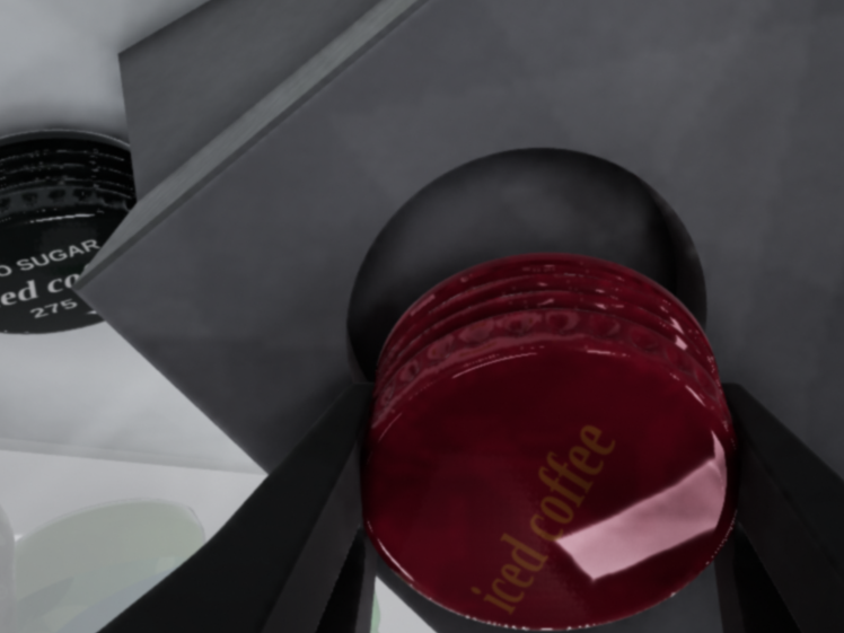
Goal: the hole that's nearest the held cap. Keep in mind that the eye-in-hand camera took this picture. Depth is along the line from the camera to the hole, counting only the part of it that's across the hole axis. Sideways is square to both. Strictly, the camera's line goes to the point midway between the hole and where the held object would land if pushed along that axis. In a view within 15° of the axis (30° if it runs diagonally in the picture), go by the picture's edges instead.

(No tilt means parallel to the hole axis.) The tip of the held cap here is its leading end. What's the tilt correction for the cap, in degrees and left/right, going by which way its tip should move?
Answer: 15° left

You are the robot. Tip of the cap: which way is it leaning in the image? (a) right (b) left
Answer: a

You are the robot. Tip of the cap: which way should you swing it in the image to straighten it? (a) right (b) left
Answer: b

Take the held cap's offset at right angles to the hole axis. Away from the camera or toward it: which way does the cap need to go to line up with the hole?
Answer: toward

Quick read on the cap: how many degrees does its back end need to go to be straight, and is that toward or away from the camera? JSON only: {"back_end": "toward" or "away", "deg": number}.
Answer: {"back_end": "toward", "deg": 8}

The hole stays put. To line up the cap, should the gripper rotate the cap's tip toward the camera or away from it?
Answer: Rotate the tip 8° away from the camera.
